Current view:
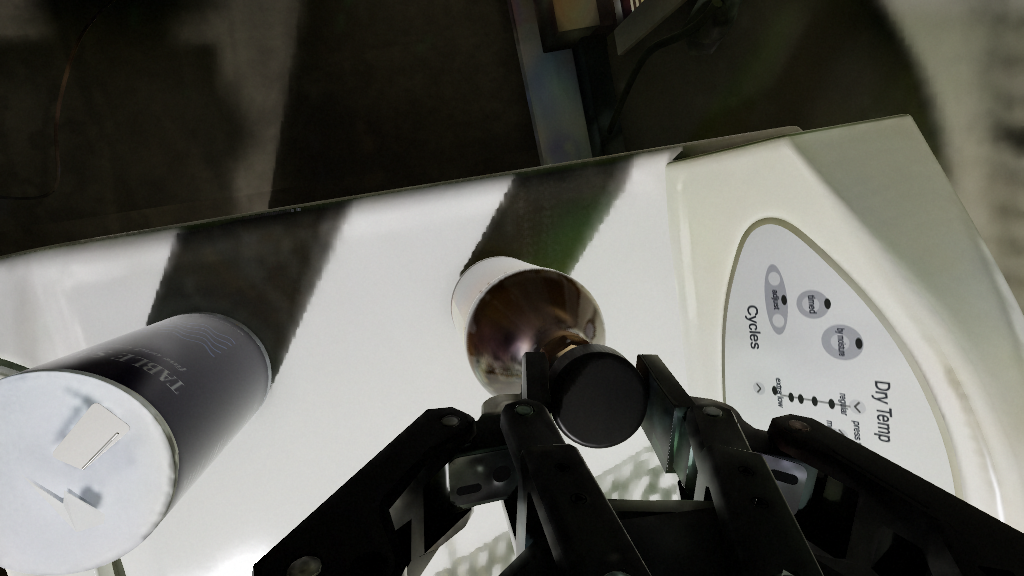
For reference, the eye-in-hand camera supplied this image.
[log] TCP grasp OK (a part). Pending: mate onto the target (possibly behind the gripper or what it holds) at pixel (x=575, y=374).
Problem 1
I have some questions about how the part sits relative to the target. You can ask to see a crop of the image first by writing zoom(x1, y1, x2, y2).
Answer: zoom(490, 300, 650, 460)
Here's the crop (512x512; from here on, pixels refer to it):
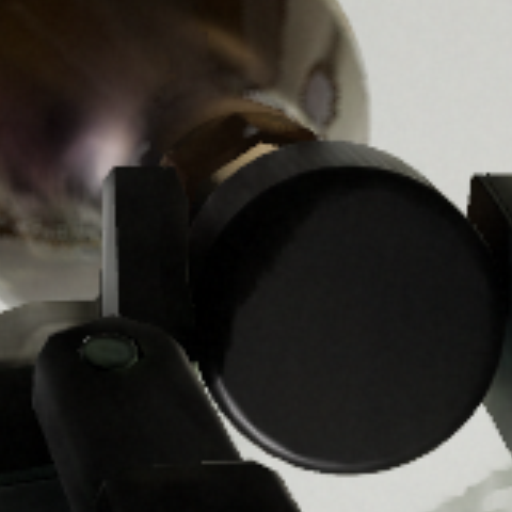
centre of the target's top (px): (272, 237)
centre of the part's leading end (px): (324, 285)
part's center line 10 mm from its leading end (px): (342, 310)
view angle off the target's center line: 24 degrees
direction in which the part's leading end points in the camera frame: [-0.01, -0.05, 1.00]
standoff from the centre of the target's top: 17.9 mm
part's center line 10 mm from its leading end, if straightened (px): (359, 317)
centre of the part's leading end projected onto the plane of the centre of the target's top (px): (271, 236)
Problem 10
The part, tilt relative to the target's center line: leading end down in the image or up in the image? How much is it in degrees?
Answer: 4 degrees down
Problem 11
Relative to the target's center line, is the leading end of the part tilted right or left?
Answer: right
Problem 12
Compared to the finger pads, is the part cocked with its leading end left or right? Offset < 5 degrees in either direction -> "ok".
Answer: ok
